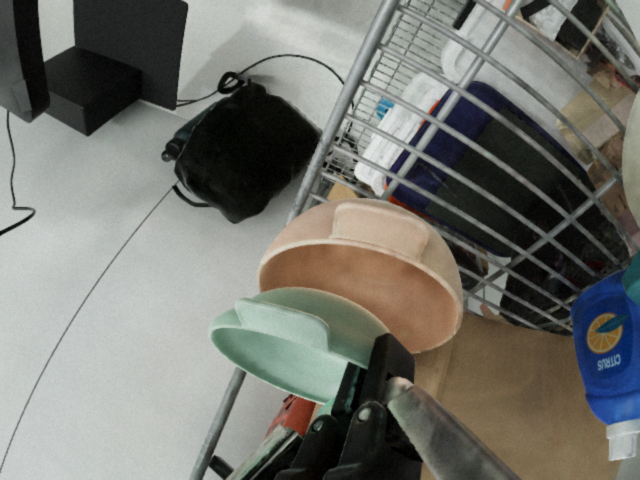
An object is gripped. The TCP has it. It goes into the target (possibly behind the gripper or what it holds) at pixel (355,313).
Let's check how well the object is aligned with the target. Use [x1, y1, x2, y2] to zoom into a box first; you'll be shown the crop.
[150, 110, 520, 480]
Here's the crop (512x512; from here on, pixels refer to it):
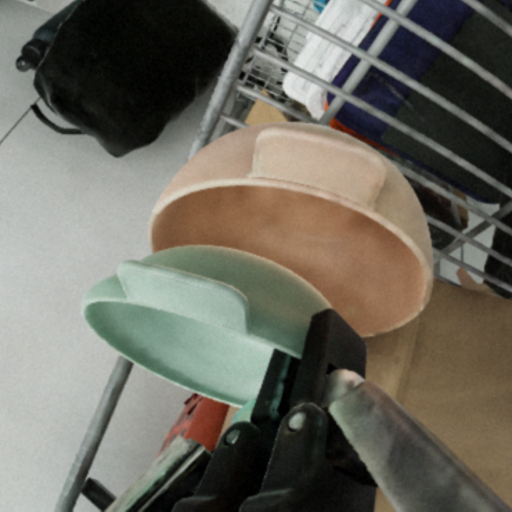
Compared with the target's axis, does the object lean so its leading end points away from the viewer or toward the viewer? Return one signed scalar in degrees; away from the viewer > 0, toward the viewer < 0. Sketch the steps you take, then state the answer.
Leading end at [242, 295]
30 mm back along its center line: [220, 356]
If it were straight, that would be at [221, 356]
The difference has a component of 0.1 px toward the viewer
At about 0.63 px/mm, that's 0.1 / 0.63 = 0.2 mm
Its rear end leans asin(0.2 / 30) = 0° that way
Answer: 0
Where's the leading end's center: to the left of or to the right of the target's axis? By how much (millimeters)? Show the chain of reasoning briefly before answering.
Leading end at [242, 295], target at [284, 281]
Gap along the axis ≈ 3.1 mm
Pushed straight in, it lands at [244, 289]
Its miss has a component of 35.6 px to the left
Scale that way ≈ 2.34 px/mm
Offset = 35.6 / 2.34 = 15.2 mm
Answer: Left, 15.2 mm
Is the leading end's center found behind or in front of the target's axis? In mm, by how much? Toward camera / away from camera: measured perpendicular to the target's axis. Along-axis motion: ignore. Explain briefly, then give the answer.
Leading end at [242, 295], target at [284, 281]
Gap along the axis ≈ 3.1 mm
Pushed straight in, it lands at [244, 289]
Its miss has a component of 18.6 px away from the viewer
Scale that way ≈ 1.02 px/mm
Offset = 18.6 / 1.02 = 18.2 mm
Answer: Behind, 18.2 mm
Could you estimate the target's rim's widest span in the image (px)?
280 px
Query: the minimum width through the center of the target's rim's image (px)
139 px
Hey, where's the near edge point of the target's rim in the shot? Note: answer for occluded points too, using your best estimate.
[316, 196]
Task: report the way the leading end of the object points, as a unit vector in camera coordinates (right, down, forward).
[0.31, -0.72, 0.63]
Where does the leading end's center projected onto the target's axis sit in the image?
[282, 288]
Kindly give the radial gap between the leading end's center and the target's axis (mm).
23.8 mm
